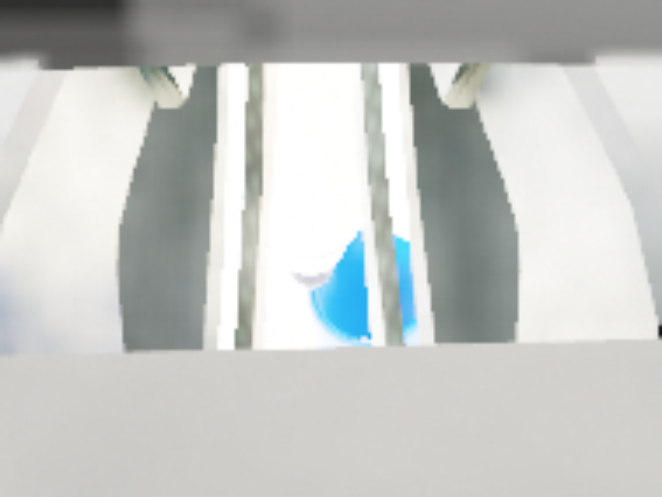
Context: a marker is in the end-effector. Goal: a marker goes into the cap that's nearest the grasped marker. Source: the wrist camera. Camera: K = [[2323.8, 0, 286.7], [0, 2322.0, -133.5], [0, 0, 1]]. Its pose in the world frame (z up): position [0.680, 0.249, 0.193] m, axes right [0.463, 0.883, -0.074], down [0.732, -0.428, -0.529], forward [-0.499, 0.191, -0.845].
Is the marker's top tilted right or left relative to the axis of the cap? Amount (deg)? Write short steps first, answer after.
Lower end at (311, 279)
30 mm back along its center line: (306, 111)
If it were straight, that would be at (283, 118)
The difference has a component of 24.4 px right
At about 14.19 px/mm, that's 24.4 / 14.19 = 1.7 mm
Its top leans asin(1.7 / 30) = 3° that way, so its lower end points left
Answer: Right, 3°
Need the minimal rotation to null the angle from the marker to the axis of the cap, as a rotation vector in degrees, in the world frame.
[3, -1, 0]
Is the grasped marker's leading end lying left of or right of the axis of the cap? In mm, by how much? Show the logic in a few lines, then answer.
Lower end at (311, 279), cap at (371, 286)
Gap along the axis ≈ 2.0 mm
Pushed straight in, it lands at (312, 289)
Its miss has a component of 58.2 px left
Scale that way ≈ 12.19 px/mm
Offset = 58.2 / 12.19 = 4.8 mm
Answer: Left, 4.8 mm
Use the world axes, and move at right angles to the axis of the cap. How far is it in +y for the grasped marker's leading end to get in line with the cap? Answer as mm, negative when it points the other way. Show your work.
Move right ≈ 4.8 mm, along [0.35, 0.94, 0.00]
Move away from the camera ≈ -0.5 mm, along [-0.94, 0.35, 0.00]
y: 4.8 × 0.94 + -0.5 × 0.35 = 4.3 mm
Answer: +4.3
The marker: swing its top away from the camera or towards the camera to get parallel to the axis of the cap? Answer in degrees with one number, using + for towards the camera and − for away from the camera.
+1
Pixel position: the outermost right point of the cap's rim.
(425, 278)
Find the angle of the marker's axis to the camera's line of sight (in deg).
23°
